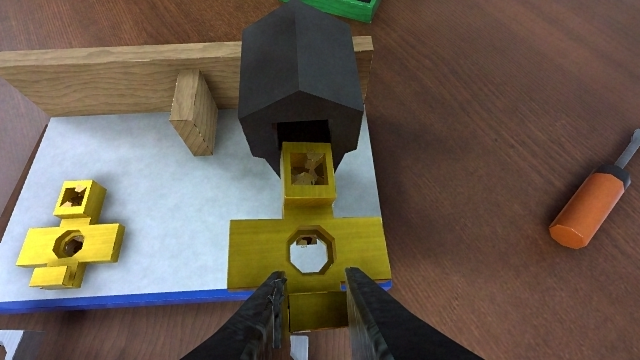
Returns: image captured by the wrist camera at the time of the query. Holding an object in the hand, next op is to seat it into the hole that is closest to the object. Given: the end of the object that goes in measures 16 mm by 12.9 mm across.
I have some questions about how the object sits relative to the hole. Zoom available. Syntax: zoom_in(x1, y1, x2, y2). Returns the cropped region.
zoom_in(210, 90, 480, 360)
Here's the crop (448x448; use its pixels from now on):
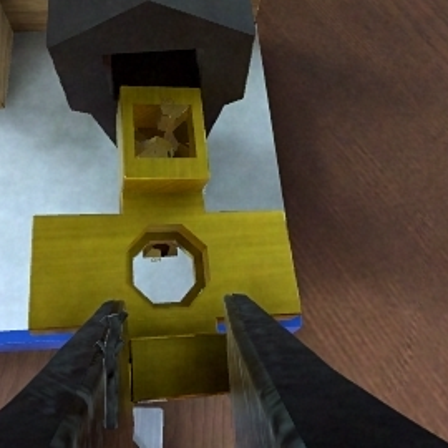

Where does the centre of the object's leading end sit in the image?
(156, 103)

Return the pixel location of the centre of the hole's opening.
(154, 76)

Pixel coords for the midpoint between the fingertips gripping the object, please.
(177, 328)

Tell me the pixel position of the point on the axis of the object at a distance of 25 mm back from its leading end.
(164, 216)

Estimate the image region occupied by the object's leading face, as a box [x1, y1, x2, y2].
[116, 85, 200, 119]

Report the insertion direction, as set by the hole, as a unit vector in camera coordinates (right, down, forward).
[-0.07, -0.89, 0.45]

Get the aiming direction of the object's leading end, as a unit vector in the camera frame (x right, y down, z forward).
[-0.08, -0.89, 0.44]

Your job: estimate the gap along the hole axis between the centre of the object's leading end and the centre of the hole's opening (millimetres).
3.3 mm

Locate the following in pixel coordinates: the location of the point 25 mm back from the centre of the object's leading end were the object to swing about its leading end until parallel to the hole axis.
(163, 216)

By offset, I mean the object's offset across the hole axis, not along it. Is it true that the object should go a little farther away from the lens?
No

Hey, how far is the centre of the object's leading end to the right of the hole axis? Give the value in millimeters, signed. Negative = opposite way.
0.0

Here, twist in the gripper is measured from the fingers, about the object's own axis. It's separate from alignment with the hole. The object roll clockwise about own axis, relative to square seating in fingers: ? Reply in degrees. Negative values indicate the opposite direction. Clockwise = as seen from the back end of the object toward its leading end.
11.3

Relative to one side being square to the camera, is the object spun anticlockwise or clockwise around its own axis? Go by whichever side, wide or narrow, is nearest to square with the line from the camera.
Clockwise

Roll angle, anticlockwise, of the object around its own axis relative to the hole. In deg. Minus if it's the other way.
-10.1

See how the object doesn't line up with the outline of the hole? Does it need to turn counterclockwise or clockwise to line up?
counterclockwise
